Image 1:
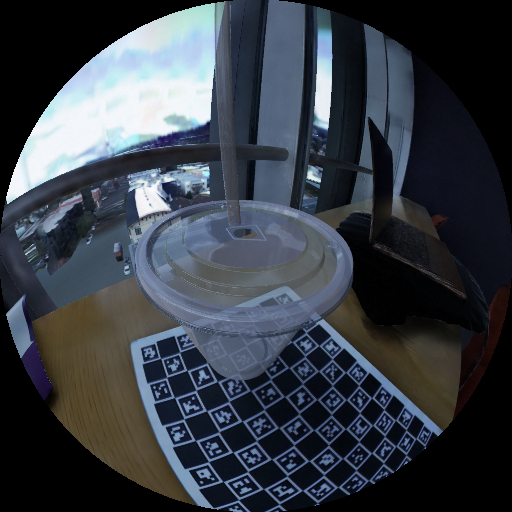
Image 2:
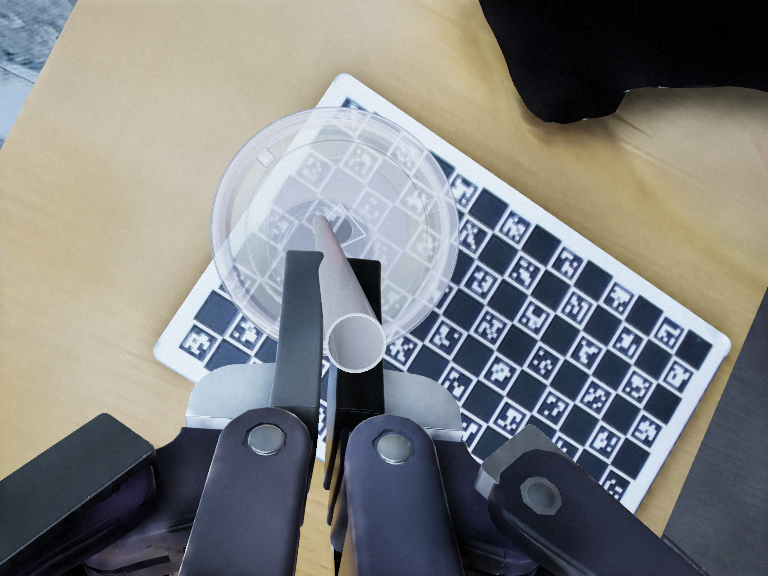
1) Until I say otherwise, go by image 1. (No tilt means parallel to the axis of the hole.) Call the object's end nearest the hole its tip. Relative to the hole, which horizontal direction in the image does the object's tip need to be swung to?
Left
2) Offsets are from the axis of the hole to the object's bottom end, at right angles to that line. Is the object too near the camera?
No
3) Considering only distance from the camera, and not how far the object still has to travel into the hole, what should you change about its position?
Move it closer to the camera
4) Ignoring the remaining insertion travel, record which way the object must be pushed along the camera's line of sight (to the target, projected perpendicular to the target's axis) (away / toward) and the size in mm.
Toward, 5.6 mm
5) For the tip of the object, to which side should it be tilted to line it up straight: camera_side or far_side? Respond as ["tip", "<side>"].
["tip", "camera_side"]
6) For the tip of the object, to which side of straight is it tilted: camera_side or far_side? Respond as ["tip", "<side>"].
["tip", "far_side"]
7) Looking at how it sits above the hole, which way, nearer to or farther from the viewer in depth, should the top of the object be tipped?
Away from the viewer
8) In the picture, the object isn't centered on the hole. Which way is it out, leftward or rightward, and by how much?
Leftward, 6.6 mm
